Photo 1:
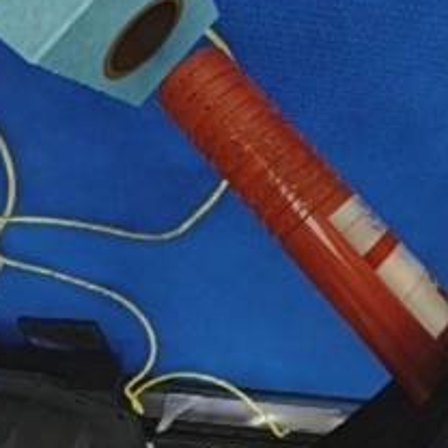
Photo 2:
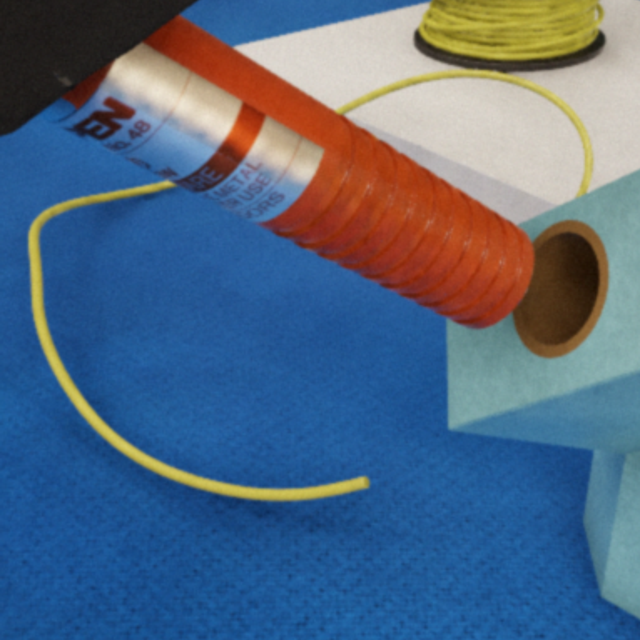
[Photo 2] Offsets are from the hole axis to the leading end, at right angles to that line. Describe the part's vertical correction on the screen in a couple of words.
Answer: Move it up

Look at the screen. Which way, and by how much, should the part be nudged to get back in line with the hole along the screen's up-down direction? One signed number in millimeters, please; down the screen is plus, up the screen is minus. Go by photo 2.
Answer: -1.0 mm

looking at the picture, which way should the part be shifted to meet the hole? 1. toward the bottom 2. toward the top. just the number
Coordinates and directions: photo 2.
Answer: 2

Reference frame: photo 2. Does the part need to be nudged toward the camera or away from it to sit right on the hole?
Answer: Toward it

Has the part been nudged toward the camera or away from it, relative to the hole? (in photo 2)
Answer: Away from it

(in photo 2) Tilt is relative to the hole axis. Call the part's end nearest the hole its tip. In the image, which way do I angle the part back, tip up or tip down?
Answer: Tip up

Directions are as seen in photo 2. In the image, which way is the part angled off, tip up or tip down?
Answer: Tip down

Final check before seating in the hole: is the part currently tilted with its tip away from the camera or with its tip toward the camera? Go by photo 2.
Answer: It is tilted with its tip 4° away from the camera.

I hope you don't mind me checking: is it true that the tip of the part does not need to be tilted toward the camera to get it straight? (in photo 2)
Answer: No

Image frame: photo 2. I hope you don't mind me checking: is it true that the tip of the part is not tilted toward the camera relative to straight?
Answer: Yes
